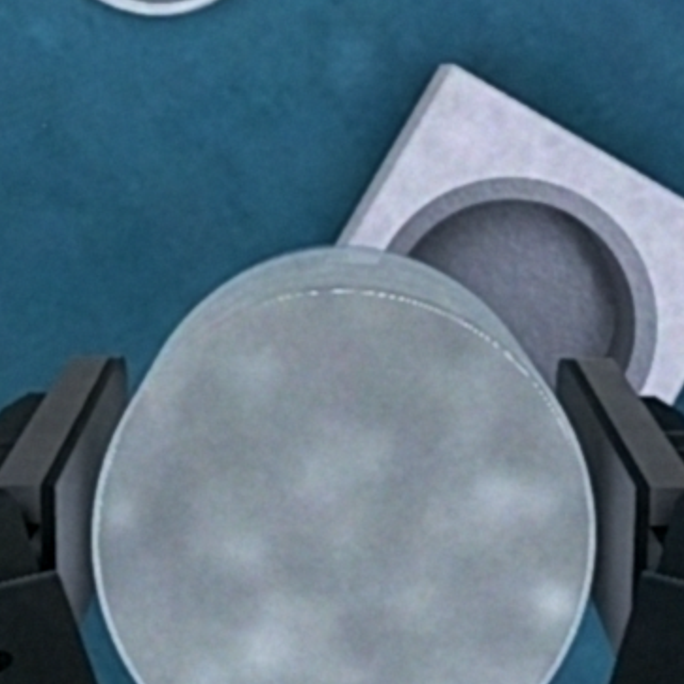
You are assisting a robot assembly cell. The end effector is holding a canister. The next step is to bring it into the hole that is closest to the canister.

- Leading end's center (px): (341, 443)
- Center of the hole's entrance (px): (511, 323)
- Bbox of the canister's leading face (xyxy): [143, 245, 537, 641]
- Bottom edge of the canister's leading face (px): (341, 642)
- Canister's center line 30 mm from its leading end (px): (344, 536)
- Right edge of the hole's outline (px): (635, 323)
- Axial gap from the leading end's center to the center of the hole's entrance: 97 mm
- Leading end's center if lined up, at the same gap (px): (618, 488)
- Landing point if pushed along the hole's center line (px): (342, 295)

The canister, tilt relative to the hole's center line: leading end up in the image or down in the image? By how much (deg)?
Up, 0.2°

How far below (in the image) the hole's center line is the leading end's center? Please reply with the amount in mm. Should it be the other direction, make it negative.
-6
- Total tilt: 1.0°
